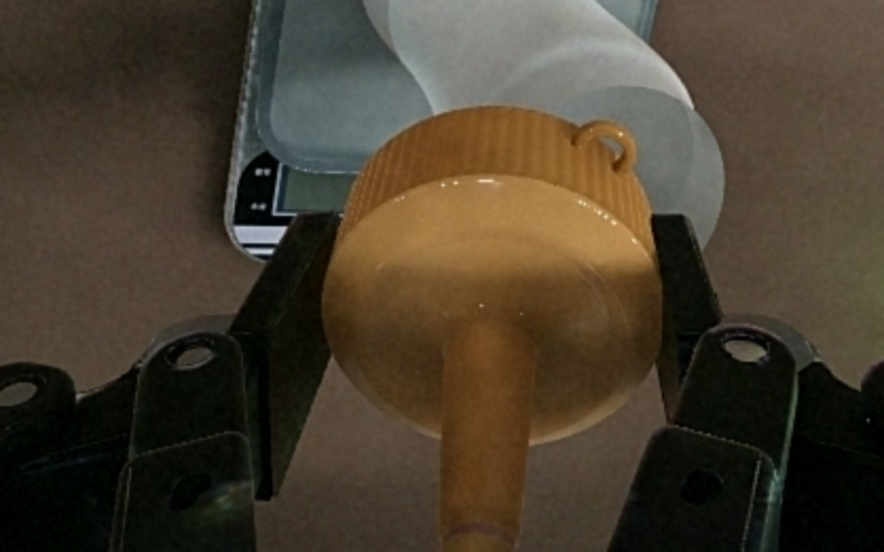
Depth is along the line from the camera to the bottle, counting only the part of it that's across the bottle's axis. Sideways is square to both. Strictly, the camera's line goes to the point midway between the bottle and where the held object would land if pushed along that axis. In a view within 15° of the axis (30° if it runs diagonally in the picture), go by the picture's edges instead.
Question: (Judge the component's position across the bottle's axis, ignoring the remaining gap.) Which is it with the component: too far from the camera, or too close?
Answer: Too close to the camera, 11 mm.

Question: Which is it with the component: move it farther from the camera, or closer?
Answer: Move it farther from the camera, 11 mm.

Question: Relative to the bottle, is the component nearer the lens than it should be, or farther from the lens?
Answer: Nearer

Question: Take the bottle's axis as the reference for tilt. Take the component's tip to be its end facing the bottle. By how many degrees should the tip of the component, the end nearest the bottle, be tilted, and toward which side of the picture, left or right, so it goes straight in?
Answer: 17° to the left

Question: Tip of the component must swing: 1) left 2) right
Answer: 1

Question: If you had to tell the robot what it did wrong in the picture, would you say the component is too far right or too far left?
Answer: I'd say it's too far left.

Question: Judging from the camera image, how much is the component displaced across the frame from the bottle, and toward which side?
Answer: 20 mm toward the left

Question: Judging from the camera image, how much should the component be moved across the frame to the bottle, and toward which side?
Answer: 20 mm toward the right
